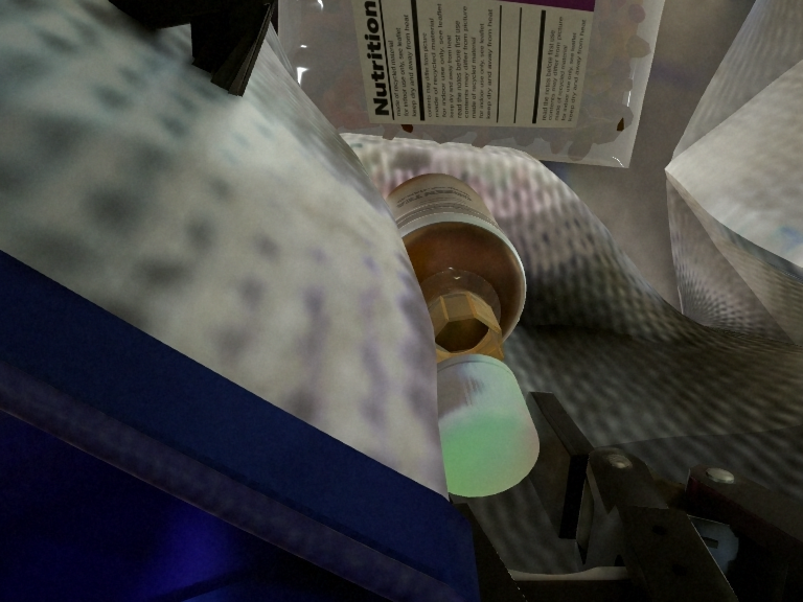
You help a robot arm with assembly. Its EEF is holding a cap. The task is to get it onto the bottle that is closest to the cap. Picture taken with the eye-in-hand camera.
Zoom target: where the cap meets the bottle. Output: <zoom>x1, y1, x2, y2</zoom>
<zoom>300, 220, 570, 490</zoom>
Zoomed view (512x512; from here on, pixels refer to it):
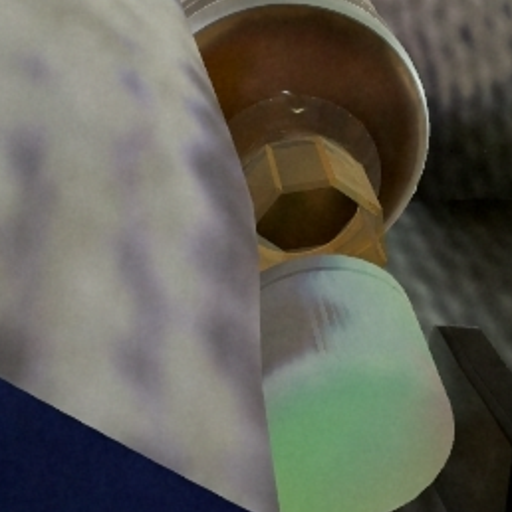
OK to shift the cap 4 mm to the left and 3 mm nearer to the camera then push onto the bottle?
Not yet. That move goes the wrong way. Tilt the cap's back end 11.7° nearer to the camera, pivoting on its leading end. Move the cap 4 mm to the right and 3 mm nearer to the camera. Then push it straight on.
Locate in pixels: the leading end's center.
(313, 334)
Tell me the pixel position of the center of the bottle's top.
(314, 247)
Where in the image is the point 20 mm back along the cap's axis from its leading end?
(332, 431)
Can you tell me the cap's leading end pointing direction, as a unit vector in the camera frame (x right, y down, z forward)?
[-0.04, -0.53, 0.85]
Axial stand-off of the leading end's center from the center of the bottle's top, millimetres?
23 mm
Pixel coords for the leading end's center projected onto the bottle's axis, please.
(332, 312)
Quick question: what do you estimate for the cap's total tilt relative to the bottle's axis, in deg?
11.8°
